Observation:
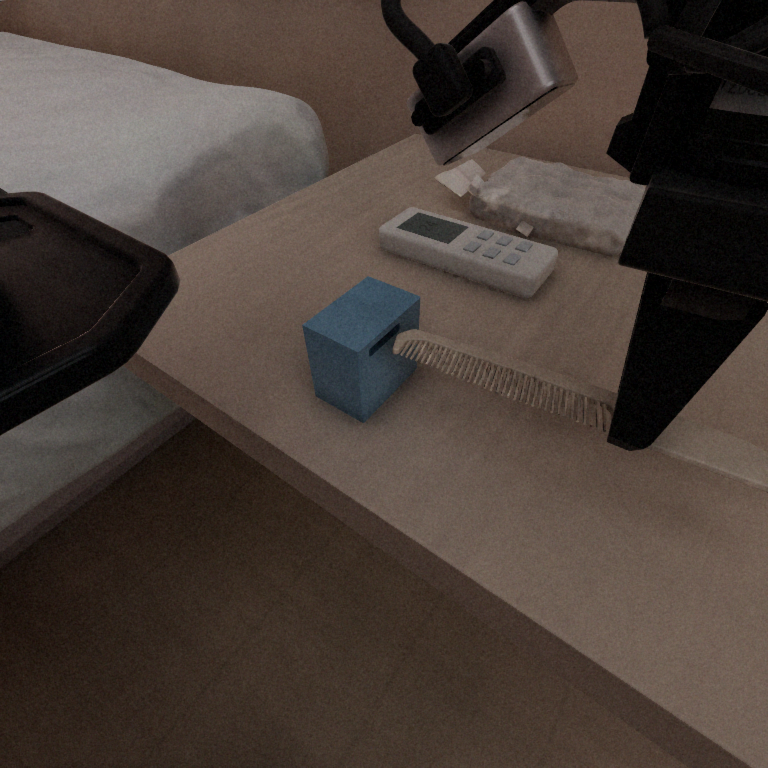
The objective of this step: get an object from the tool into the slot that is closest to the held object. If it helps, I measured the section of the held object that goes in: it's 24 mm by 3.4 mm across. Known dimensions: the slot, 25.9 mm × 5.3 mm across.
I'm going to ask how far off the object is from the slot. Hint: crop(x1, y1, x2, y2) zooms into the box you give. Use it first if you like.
crop(310, 240, 600, 530)
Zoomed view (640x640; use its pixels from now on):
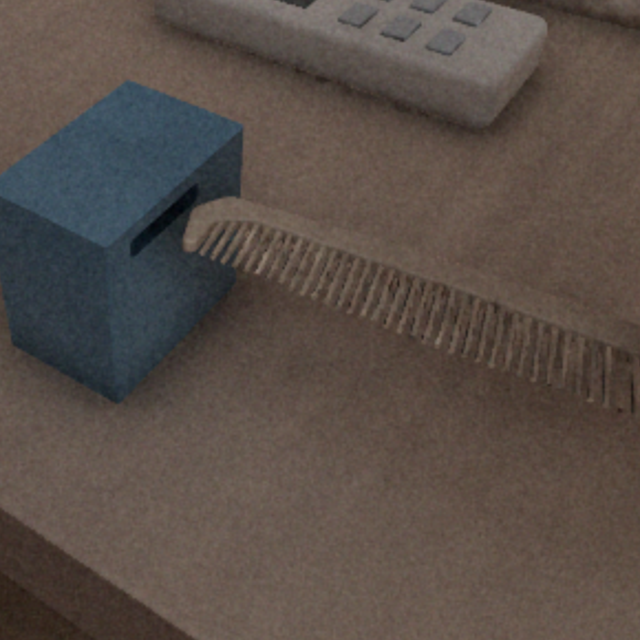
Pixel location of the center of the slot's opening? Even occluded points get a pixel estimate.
[165, 219]
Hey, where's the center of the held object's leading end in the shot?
[191, 213]
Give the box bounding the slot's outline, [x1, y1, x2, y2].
[129, 181, 197, 260]
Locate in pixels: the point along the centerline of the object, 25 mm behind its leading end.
[294, 251]
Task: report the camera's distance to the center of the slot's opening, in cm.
22.1 cm
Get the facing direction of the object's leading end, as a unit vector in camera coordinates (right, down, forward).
[-0.87, -0.36, 0.35]
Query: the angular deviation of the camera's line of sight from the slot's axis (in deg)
62.8 degrees
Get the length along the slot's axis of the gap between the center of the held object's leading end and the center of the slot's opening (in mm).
5.8 mm
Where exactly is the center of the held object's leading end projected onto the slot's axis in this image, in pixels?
[186, 229]
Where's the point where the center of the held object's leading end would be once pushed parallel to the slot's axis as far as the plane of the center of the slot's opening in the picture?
[170, 204]
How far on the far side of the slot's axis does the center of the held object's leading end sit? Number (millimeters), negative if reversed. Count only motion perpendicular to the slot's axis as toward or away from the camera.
-0.8
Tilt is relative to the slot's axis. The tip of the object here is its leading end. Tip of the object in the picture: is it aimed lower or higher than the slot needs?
lower
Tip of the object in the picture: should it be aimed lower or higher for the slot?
higher
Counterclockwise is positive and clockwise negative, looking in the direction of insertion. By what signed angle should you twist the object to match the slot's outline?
+8.9°
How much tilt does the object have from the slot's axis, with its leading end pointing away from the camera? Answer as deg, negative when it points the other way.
-4.5
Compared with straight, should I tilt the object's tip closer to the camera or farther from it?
Farther from the camera.
